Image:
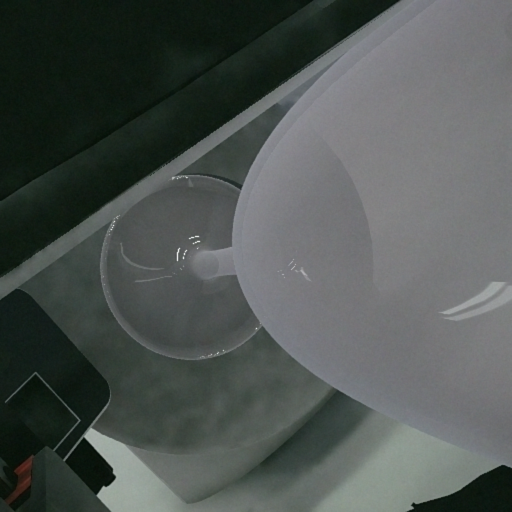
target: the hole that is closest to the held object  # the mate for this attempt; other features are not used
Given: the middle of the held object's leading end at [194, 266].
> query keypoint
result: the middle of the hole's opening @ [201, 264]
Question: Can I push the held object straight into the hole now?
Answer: No. Tilt the held object's rear end 4° left, pivoting on its leading end. Shift the held object 3 mm right and 1 mm up in the image. Then slide it straight in.
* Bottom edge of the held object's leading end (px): [194, 358]
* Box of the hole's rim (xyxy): [107, 173, 288, 356]
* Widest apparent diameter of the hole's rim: 184 px
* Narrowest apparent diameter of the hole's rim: 180 px
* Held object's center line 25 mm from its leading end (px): [210, 264]
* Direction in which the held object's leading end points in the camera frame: [-0.32, 0.05, 0.95]
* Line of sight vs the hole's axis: 10°

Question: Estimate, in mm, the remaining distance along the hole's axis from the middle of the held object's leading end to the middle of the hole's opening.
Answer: Hard to tell from nearly end-on: probably 0 to 14 mm. A look from the side would settle it.
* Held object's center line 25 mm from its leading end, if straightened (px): [205, 265]
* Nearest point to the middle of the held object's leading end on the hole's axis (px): [202, 264]
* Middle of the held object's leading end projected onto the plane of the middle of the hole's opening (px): [192, 267]
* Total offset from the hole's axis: 4 mm
